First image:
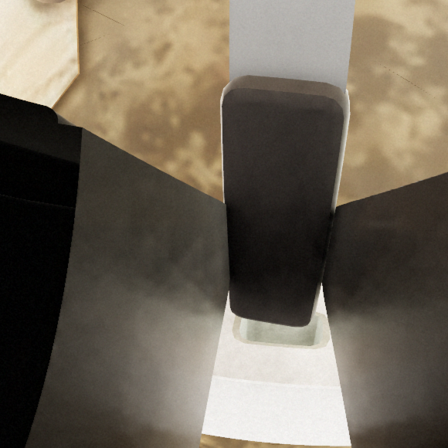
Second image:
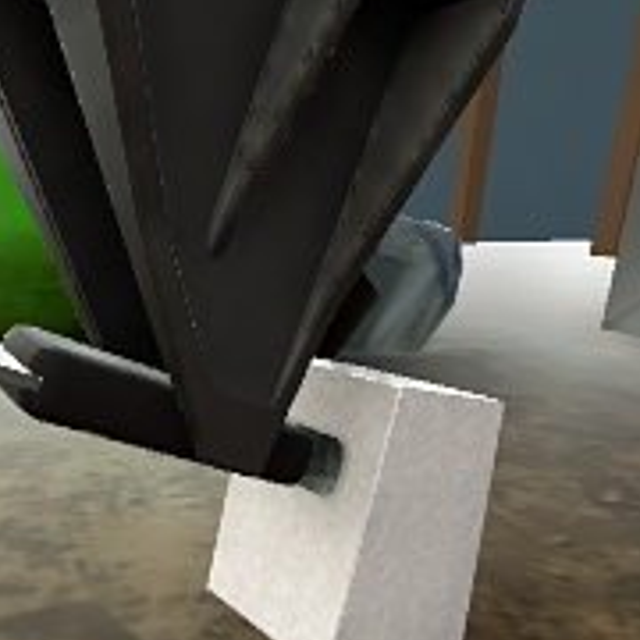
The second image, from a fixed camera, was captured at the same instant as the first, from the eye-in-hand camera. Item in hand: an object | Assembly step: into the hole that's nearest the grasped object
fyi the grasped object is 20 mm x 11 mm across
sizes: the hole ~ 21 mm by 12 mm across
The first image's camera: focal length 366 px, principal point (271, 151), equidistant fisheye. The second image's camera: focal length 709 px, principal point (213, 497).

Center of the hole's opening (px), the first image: (281, 326)
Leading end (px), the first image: (272, 310)
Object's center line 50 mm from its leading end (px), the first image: (285, 112)
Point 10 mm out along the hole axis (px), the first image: (284, 298)
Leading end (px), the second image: (286, 449)
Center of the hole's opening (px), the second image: (305, 457)
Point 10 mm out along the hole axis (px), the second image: (266, 454)
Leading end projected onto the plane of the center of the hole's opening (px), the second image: (315, 451)
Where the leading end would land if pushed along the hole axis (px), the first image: (271, 331)
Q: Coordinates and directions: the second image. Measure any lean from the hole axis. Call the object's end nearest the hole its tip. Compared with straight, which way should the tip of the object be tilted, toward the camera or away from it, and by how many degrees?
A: Toward the camera, 2°
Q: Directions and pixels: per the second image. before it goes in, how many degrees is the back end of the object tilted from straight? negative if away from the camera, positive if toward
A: +2°
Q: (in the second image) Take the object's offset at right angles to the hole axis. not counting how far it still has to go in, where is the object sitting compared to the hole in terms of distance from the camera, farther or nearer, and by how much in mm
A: nearer, 2.9 mm
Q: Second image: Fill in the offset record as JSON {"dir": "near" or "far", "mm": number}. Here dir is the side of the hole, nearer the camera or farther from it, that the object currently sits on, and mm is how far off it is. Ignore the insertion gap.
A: {"dir": "near", "mm": 2.9}
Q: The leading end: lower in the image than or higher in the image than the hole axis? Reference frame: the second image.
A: Higher
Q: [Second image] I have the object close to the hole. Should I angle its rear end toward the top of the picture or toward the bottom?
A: Bottom
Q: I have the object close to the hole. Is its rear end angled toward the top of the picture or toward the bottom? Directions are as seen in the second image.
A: Top
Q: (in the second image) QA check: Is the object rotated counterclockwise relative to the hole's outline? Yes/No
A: No
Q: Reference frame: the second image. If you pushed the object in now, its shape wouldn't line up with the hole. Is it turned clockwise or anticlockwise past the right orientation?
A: It's turned clockwise past it.
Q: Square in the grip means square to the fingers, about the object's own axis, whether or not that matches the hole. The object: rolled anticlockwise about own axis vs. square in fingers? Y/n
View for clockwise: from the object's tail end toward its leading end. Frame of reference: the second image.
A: No
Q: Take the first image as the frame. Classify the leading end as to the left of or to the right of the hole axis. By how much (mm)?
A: Left, 2.6 mm
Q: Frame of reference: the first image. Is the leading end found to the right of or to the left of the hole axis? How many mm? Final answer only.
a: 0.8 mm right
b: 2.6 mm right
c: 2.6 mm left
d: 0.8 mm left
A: c
